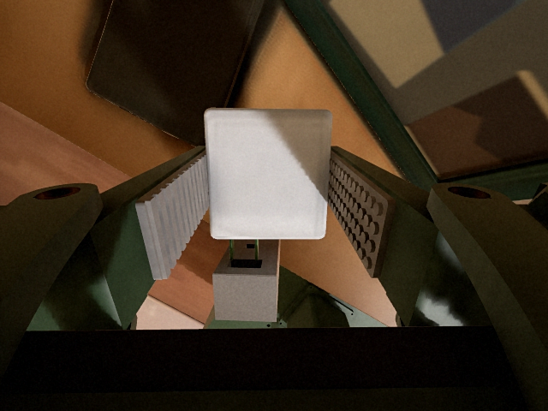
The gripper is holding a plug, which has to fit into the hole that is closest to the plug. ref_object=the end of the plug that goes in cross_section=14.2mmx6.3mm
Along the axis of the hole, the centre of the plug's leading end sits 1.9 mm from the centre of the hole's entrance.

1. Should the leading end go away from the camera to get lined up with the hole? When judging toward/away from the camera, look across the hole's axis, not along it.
No
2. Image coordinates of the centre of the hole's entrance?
x=245, y=263
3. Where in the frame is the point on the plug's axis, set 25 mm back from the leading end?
x=243, y=211
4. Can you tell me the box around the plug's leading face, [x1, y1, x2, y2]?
[229, 255, 258, 260]
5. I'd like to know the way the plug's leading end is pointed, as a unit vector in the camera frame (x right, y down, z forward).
[-0.01, 0.97, 0.23]
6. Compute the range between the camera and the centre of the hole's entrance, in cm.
12.7 cm
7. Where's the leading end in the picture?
x=244, y=257
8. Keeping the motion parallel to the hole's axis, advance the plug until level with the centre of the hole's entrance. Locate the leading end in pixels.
x=244, y=261
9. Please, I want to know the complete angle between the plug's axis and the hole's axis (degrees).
0.8
